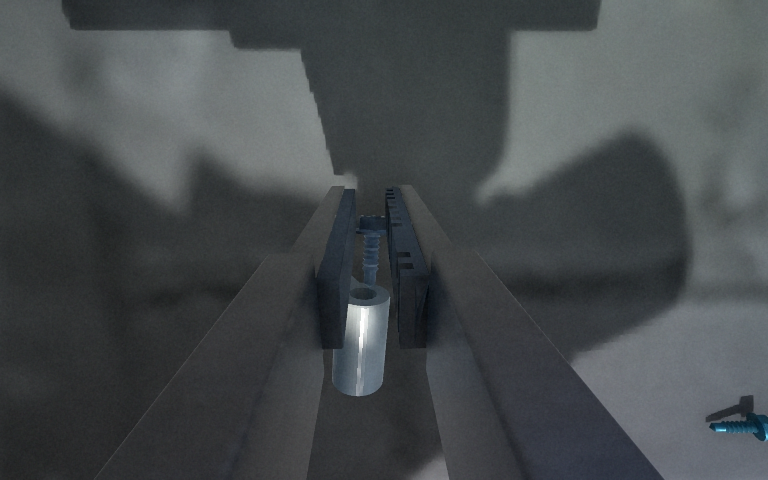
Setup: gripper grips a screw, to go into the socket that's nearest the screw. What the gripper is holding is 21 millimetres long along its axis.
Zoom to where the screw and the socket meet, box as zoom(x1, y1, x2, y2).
zoom(310, 180, 430, 300)
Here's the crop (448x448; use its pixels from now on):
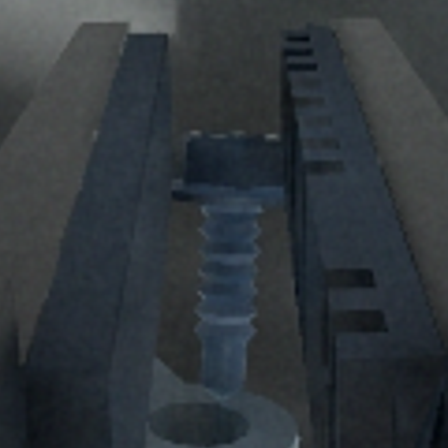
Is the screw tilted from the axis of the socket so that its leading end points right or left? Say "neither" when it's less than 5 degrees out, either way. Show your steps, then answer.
Leading end at (221, 403)
20 mm back along its center line: (234, 145)
If it were straight, that would be at (238, 152)
The difference has a component of 4.2 px left
At about 13.49 px/mm, that's 4.2 / 13.49 = 0.3 mm
Its rear end leans asin(0.3 / 20) = 1° that way, so its leading end points right
So: neither
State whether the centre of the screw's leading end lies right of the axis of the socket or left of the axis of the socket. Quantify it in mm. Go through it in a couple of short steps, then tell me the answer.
Leading end at (221, 403), socket at (198, 423)
Gap along the axis ≈ 0.0 mm
Pushed straight in, it lands at (221, 404)
Its miss has a component of 21.8 px right
Scale that way ≈ 13.18 px/mm
Offset = 21.8 / 13.18 = 1.7 mm
So: Right, 1.7 mm
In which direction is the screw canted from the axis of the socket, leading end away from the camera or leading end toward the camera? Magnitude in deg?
Toward, 9 degrees
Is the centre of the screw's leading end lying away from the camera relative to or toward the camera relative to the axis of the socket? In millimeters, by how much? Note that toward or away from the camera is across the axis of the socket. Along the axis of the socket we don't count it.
Away, 3.8 mm
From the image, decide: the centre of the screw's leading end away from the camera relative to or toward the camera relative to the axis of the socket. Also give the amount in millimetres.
Away, 3.8 mm
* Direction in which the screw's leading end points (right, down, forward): [-0.06, 0.99, 0.13]
